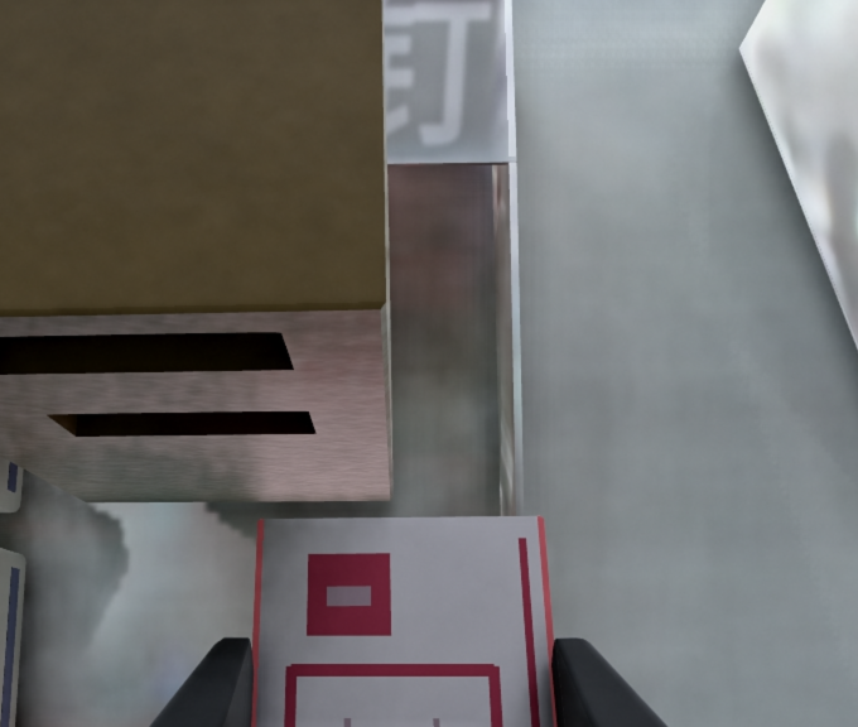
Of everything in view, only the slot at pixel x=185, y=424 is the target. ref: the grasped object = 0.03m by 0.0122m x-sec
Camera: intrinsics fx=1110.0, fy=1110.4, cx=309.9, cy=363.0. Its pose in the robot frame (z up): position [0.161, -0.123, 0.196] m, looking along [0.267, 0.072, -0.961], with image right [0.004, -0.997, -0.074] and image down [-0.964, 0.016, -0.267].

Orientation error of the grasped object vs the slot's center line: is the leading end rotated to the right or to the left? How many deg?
1° right

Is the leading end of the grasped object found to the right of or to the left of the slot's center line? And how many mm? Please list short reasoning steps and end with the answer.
Leading end at (399, 534), slot at (185, 424)
Gap along the axis ≈ 14.2 mm
Pushed straight in, it lands at (397, 408)
Its miss has a component of 211.5 px to the right
Scale that way ≈ 8.54 px/mm
Offset = 211.5 / 8.54 = 24.8 mm
=> 24.8 mm right

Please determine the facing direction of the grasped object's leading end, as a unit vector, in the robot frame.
[0.98, 0.00, -0.20]

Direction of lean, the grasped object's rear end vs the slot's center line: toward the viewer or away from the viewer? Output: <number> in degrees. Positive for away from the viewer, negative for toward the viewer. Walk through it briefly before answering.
If it were straight, the grasped object would be seen about 83° from end-on
It's seen about 71° from end-on
Its rear end leans 83 - 71 = 12° toward the viewer, so its leading end points away from the viewer
=> -12

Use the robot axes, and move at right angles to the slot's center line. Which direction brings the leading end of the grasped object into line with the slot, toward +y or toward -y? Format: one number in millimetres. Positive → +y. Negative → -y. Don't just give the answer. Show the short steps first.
Move to the right ≈ -24.8 mm, along [0.00, -1.00, -0.09]
Move away from the viewer ≈ 9.4 mm, along [0.00, 0.09, -1.00]
y: -24.8 × -1.0 + 9.4 × 0.09 = 25.6 mm
=> 25.6

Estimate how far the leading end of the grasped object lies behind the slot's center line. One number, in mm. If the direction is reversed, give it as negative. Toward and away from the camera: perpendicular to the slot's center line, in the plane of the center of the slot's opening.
-9.4

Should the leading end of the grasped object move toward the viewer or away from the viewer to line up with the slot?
away

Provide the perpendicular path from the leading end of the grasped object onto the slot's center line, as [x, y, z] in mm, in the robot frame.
[0.0, 25.5, -7.0]

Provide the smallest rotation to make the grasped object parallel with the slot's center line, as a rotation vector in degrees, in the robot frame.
[0, -12, 0]

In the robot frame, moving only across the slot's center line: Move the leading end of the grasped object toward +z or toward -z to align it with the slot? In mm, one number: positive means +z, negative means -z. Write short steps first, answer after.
Move to the right ≈ -24.8 mm, along [0.00, -1.00, -0.09]
Move away from the viewer ≈ 9.4 mm, along [0.00, 0.09, -1.00]
z: -24.8 × -0.09 + 9.4 × -1.0 = -7.2 mm
=> -7.2

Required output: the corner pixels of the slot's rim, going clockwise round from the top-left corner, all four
(44, 414), (308, 410), (316, 433), (75, 436)

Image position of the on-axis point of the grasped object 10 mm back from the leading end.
(401, 625)

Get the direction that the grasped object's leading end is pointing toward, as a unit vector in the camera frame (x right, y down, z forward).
[0.02, -0.89, 0.46]

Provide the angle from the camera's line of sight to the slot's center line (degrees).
78

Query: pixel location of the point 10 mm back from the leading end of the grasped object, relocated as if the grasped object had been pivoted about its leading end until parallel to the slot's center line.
(401, 628)
